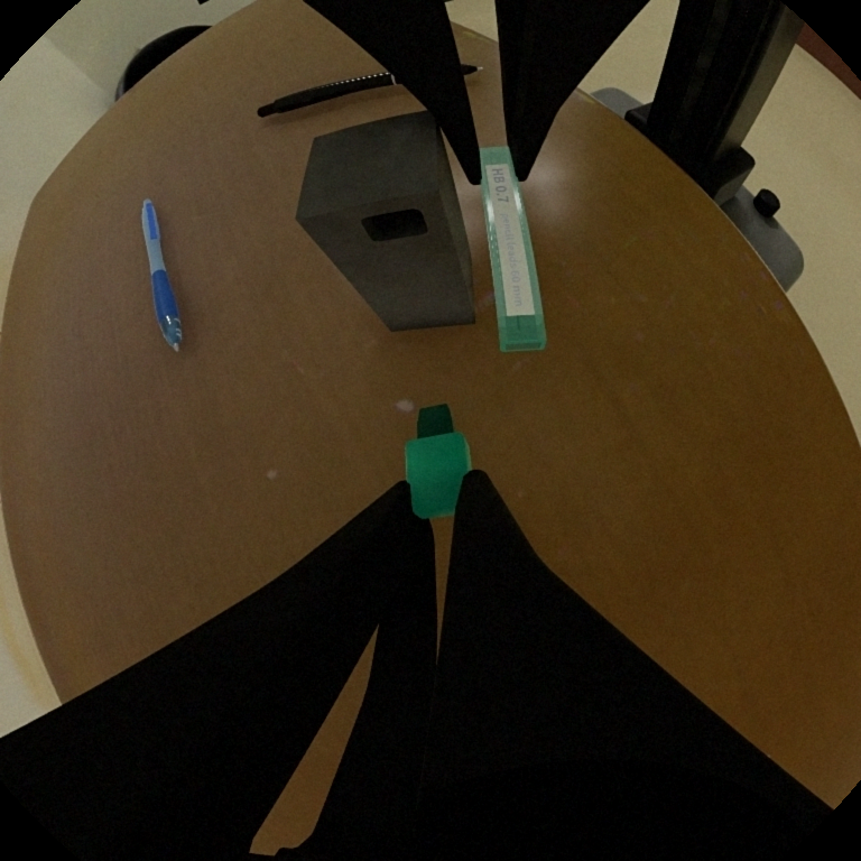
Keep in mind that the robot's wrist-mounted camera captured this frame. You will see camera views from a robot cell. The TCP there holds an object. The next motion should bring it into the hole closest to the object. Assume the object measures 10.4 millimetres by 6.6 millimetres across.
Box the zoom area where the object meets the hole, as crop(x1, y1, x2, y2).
crop(150, 190, 670, 710)
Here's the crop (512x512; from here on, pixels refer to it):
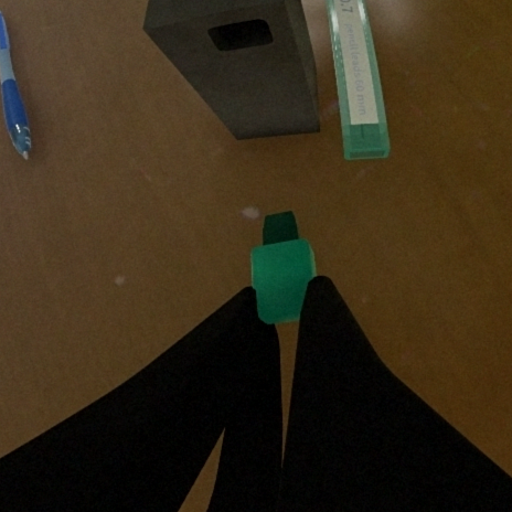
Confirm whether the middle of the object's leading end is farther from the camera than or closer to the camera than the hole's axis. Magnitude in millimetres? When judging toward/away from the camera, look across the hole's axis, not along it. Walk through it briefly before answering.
Leading end at (279, 215), hole at (240, 35)
Gap along the axis ≈ 39.6 mm
Pushed straight in, it lands at (276, 40)
Its miss has a component of 4.8 px farther from the camera
Scale that way ≈ 2.7 px/mm
Offset = 4.8 / 2.7 = 1.8 mm
Answer: farther, 1.8 mm
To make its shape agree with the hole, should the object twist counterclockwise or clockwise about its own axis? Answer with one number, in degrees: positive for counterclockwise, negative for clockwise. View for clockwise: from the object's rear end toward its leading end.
-3
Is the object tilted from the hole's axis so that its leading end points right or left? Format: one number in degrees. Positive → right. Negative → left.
-2
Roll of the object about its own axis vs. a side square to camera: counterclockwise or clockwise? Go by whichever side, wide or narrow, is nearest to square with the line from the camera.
counterclockwise
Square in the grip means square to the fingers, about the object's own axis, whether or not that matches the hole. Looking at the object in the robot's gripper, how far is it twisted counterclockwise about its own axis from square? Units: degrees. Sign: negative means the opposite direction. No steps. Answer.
+2
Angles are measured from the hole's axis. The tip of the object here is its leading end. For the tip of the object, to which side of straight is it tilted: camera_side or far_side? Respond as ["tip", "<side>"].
["tip", "far_side"]
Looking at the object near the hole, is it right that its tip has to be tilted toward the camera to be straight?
Yes
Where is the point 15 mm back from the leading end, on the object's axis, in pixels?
(285, 293)
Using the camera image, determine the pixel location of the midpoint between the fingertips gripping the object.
(293, 308)
